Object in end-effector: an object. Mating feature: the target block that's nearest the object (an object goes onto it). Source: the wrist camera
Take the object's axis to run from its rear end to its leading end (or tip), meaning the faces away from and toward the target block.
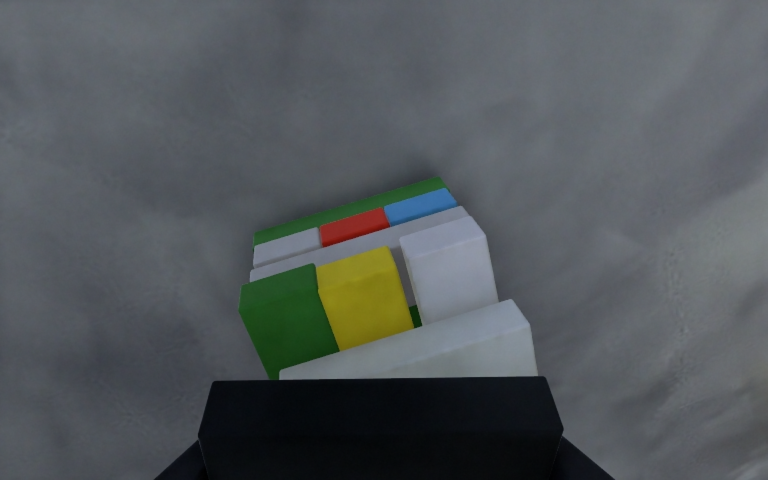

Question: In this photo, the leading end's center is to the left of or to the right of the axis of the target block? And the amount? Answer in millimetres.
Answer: Left, 2.1 mm
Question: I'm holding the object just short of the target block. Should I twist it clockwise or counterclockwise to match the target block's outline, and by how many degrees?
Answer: Counterclockwise, 15 degrees.
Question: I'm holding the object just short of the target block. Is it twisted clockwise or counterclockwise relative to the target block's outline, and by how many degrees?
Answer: Clockwise, 15 degrees.
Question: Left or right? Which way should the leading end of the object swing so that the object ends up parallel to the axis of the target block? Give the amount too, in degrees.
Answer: Left, 9 deg
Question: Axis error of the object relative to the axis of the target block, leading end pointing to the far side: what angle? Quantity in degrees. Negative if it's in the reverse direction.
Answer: -7
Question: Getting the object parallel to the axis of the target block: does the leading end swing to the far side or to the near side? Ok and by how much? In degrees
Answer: Far side, 7 deg
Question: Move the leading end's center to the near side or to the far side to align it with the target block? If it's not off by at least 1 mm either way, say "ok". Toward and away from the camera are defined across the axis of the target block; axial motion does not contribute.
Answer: Near side
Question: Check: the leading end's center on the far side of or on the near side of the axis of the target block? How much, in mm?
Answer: Far side, 1.3 mm
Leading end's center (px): (380, 411)
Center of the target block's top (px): (367, 309)
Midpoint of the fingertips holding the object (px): (379, 441)
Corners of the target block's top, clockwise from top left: (315, 290), (397, 264), (415, 328), (338, 352)
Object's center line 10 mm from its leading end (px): (382, 466)
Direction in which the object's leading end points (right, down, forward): [-0.03, -0.57, 0.82]
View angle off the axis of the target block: 33 deg
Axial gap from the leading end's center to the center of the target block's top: 27.6 mm
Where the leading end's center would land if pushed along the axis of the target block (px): (358, 317)
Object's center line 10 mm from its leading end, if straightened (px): (391, 459)
